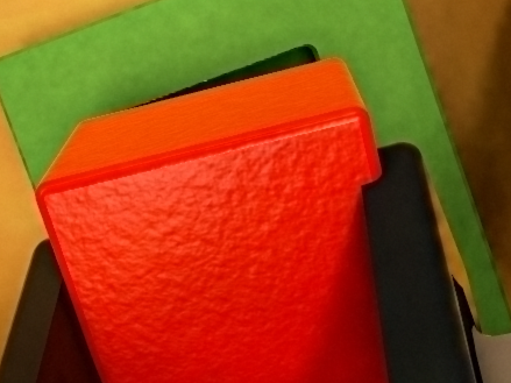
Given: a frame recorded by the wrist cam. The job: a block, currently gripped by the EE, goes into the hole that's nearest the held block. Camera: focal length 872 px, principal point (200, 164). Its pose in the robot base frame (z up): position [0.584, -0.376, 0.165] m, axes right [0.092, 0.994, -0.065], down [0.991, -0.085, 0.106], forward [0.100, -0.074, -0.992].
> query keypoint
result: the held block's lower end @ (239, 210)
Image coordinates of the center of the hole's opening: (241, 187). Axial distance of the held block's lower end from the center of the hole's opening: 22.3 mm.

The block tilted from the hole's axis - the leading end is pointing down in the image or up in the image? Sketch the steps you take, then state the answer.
Leading end at (239, 210)
20 mm back along its center line: (237, 277)
If it were straight, that would be at (236, 238)
The difference has a component of 39.5 px down in the image
At about 8.66 px/mm, that's 39.5 / 8.66 = 4.6 mm
Its tail end leans asin(4.6 / 20) = 13° that way, so its leading end points up in the image
Answer: up
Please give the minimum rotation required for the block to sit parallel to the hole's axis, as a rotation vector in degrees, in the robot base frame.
[-1, -13, 0]
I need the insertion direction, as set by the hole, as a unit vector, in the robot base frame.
[0.00, 0.00, -1.00]
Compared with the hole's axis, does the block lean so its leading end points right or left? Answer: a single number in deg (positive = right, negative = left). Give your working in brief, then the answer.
Leading end at (239, 210)
20 mm back along its center line: (237, 277)
If it were straight, that would be at (236, 238)
The difference has a component of 1.4 px right
At about 8.82 px/mm, that's 1.4 / 8.82 = 0.2 mm
Its tail end leans asin(0.2 / 20) = 1° that way, so its leading end points left
Answer: -1
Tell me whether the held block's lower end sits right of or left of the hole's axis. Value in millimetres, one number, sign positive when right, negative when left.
0.2
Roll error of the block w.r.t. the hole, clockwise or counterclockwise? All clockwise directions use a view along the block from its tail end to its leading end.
clockwise
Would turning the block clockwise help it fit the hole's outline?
No.
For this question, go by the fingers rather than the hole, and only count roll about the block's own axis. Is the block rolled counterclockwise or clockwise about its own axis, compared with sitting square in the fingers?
clockwise
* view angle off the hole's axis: 8°
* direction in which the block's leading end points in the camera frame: [0.06, -0.33, 0.94]
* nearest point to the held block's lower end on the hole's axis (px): (238, 209)
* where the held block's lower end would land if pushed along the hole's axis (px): (242, 188)
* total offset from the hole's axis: 0.2 mm
